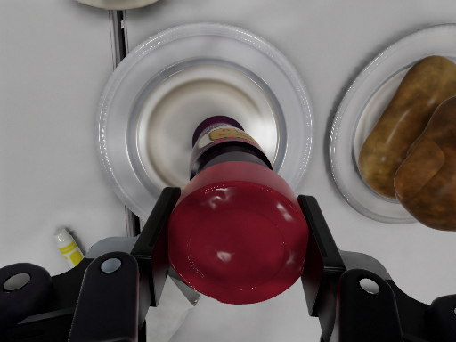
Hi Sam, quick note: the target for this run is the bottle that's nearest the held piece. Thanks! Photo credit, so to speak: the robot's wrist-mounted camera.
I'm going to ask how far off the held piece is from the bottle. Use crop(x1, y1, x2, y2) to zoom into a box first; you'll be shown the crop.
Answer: crop(130, 130, 340, 340)
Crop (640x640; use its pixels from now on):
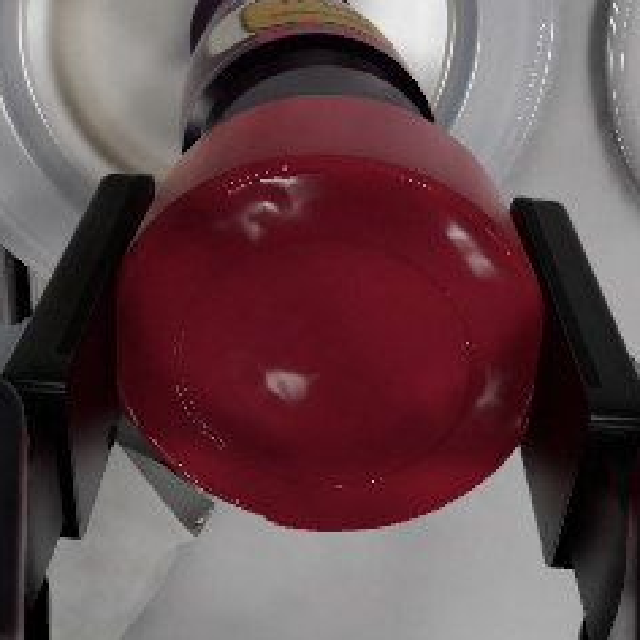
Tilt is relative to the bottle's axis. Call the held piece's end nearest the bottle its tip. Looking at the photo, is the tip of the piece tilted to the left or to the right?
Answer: To the right.
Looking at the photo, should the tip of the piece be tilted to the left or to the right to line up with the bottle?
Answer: To the left.
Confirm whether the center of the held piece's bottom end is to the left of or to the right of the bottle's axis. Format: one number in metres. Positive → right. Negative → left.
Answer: -0.0025
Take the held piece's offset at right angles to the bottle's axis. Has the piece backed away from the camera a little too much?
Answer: No
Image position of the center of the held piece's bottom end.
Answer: (328, 269)
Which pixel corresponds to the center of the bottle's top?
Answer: (320, 184)
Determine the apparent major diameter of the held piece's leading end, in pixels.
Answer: 372
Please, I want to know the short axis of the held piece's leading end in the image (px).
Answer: 325
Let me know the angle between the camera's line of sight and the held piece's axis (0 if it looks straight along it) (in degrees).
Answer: 31
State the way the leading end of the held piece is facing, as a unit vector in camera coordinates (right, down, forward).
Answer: [0.06, -0.35, 0.94]
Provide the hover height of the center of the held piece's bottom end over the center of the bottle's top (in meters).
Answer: 0.0323
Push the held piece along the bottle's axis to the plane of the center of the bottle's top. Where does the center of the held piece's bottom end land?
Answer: (302, 175)
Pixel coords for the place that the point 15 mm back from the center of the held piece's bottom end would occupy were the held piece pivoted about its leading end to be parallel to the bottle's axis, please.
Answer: (345, 334)
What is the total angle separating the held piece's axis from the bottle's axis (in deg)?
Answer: 9
